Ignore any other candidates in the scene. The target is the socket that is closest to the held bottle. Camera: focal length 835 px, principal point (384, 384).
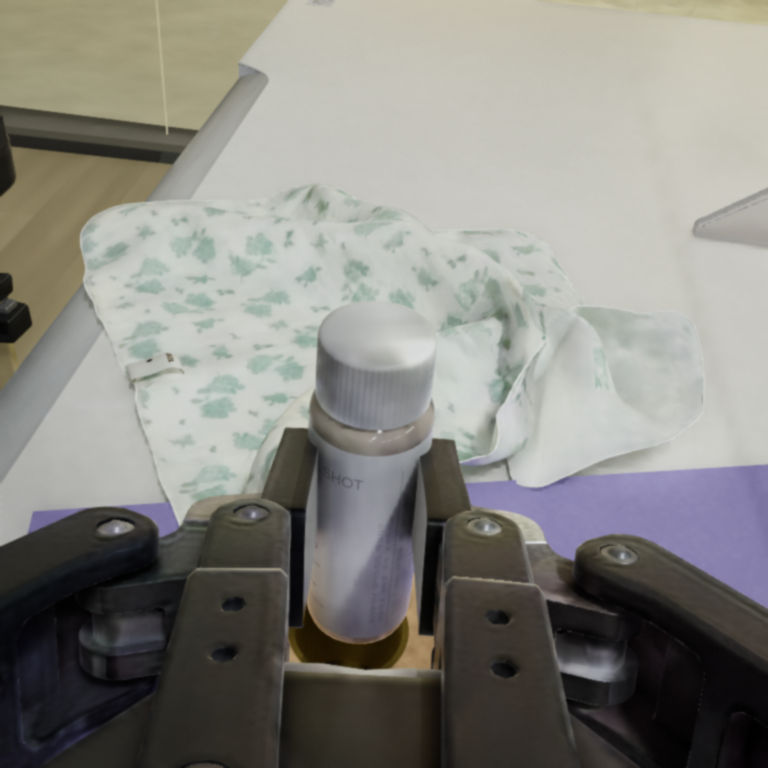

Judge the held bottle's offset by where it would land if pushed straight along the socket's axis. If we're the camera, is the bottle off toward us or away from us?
toward us
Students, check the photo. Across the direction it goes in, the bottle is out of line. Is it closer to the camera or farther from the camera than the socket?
Closer
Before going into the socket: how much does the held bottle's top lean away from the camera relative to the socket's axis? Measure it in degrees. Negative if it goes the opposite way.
-1
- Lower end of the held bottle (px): (357, 603)
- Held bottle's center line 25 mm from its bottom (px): (362, 532)
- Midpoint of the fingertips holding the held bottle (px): (367, 479)
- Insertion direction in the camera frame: [-0.08, 0.78, 0.62]
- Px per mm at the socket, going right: 4.1
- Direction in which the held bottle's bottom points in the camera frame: [-0.07, 0.78, 0.63]
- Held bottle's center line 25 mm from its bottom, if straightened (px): (364, 531)
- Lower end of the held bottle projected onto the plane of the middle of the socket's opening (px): (354, 638)
